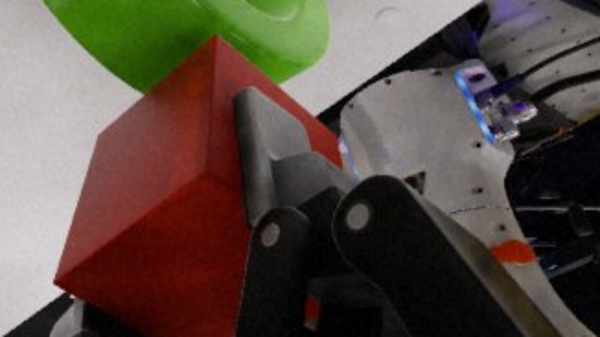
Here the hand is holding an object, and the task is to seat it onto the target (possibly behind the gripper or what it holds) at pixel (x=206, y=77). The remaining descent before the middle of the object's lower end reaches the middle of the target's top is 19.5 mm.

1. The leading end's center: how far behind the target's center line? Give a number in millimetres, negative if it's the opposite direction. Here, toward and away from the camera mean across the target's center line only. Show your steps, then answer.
Leading end at (217, 134), target at (206, 77)
Gap along the axis ≈ 19.5 mm
Pushed straight on, it lands at (207, 81)
Its miss has a component of 3.7 px away from the viewer
Scale that way ≈ 1.78 px/mm
Offset = 3.7 / 1.78 = 2.1 mm
Answer: 2.1
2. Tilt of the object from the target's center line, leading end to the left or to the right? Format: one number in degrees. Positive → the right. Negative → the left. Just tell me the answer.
8
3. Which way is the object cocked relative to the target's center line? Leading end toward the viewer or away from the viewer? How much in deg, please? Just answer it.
away, 21°
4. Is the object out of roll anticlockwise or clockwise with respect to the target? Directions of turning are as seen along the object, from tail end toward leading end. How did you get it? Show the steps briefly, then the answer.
Across its leading end, its midline runs from (153, 86) to (275, 178)
Matched to the target, that would run from (157, 82) to (271, 181)
So it's rolled about 4° anticlockwise
Answer: anticlockwise
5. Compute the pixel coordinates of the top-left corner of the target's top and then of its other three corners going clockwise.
(133, 94), (231, 29), (280, 60), (186, 117)
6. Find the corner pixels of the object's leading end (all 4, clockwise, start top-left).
(97, 134), (215, 32), (338, 135), (218, 218)
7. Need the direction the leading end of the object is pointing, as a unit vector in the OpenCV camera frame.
[0.02, -0.53, 0.85]
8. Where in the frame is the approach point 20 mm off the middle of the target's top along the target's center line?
(217, 132)
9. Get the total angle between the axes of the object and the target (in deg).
22°
